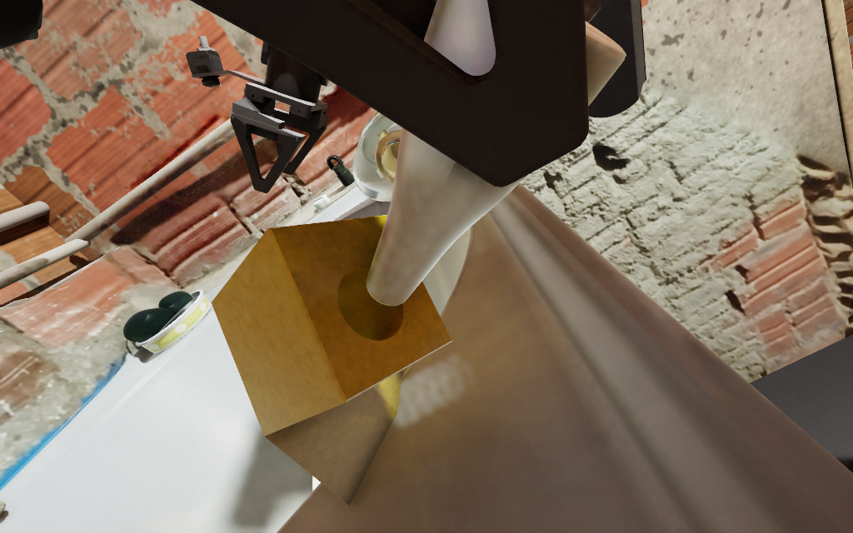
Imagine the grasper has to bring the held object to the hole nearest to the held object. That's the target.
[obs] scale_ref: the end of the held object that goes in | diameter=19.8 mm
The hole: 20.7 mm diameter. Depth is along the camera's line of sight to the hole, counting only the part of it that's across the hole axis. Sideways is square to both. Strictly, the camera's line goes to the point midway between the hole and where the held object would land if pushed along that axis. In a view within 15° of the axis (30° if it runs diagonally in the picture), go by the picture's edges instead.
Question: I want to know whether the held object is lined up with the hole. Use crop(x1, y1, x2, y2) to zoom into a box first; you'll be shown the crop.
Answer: crop(270, 60, 570, 360)
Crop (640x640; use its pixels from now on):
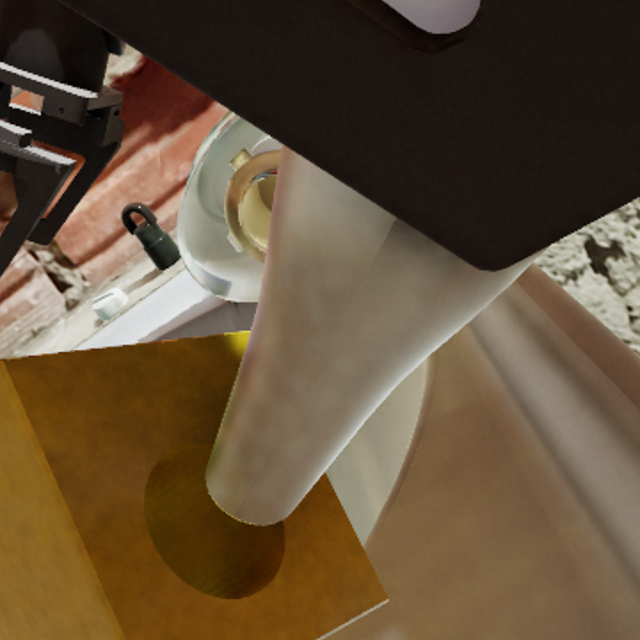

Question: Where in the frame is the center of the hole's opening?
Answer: [218, 518]

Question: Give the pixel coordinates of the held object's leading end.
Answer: [250, 487]

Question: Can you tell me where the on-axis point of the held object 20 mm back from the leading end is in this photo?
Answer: [312, 373]

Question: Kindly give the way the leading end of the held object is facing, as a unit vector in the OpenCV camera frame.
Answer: [-0.40, 0.65, 0.64]

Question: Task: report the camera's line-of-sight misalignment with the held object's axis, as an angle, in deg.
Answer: 45

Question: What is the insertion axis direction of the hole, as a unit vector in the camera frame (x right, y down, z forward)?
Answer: [-0.64, 0.43, 0.63]

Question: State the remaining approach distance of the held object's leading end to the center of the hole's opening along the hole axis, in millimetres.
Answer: 4.5 mm

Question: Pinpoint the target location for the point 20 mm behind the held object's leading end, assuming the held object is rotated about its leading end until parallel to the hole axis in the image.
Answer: [356, 414]

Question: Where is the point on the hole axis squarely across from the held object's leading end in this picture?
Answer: [239, 504]

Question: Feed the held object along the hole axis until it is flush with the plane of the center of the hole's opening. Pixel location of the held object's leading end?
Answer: [229, 502]

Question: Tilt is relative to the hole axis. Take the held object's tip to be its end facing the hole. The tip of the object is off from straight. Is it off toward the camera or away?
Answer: away

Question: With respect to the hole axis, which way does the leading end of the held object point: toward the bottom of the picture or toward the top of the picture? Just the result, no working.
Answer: down

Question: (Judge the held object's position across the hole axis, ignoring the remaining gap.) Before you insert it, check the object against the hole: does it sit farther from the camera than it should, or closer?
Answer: Farther
